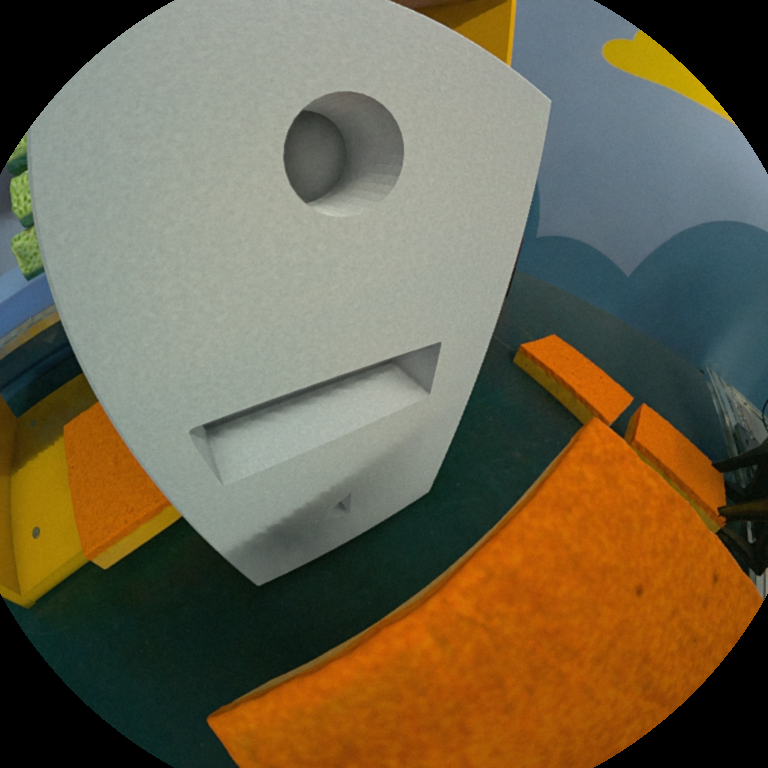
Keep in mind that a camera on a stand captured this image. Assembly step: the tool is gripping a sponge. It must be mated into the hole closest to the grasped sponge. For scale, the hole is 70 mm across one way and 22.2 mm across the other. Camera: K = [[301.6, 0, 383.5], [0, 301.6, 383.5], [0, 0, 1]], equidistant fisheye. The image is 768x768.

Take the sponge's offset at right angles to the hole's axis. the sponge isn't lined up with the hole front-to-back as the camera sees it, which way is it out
forward, toward the camera
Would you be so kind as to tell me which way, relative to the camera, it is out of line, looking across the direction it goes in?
Toward the camera
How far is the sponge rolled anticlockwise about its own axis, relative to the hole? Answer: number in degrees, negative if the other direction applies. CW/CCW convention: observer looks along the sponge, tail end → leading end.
11
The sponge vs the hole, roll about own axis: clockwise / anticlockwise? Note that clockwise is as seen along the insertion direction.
anticlockwise
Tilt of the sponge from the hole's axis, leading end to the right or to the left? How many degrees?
0°
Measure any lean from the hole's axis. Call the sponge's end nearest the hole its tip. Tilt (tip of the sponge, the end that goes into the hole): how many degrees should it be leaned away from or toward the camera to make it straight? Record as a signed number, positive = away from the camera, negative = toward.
3°
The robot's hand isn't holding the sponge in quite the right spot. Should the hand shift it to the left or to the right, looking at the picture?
It should shift it to the right.
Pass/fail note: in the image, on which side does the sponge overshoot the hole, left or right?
Left
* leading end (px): (433, 577)
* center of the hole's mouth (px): (337, 410)
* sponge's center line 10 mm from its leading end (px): (479, 626)
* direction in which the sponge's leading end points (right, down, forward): [-0.60, -0.60, 0.53]
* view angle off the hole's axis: 53°
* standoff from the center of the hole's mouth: 45 mm
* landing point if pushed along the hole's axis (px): (290, 388)
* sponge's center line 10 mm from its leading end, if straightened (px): (479, 627)
